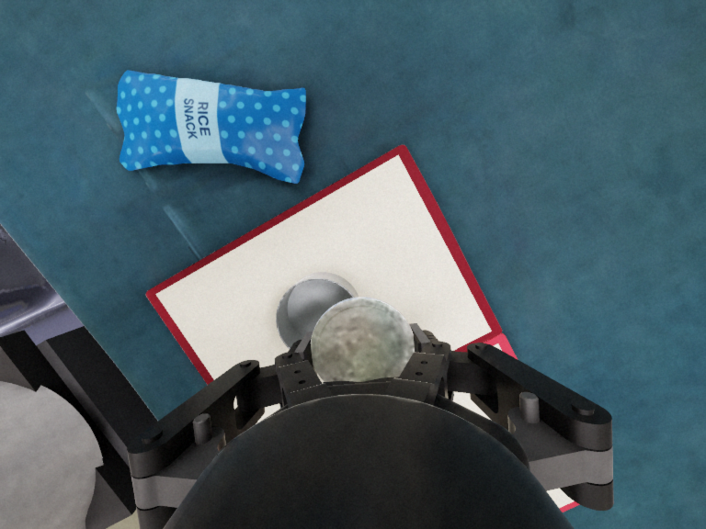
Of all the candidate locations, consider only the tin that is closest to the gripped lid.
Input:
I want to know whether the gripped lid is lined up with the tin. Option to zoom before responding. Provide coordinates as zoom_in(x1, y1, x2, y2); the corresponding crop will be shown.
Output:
zoom_in(230, 190, 490, 450)
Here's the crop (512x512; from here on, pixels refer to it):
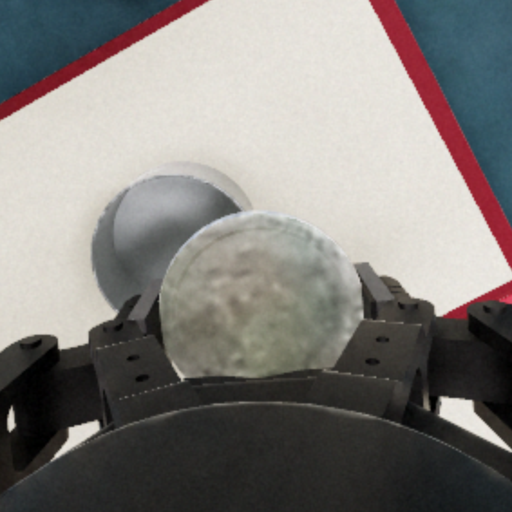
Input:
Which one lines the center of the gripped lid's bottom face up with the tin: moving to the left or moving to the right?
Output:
left
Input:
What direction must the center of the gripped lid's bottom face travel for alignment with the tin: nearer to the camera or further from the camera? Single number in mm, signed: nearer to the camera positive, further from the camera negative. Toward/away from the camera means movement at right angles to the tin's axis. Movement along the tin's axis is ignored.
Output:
0.9
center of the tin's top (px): x=174, y=257
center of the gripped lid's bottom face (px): x=261, y=309
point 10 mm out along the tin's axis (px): x=170, y=268
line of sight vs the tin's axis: 21.1°
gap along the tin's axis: 27.2 mm
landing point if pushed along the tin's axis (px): x=259, y=274
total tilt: 1.7°
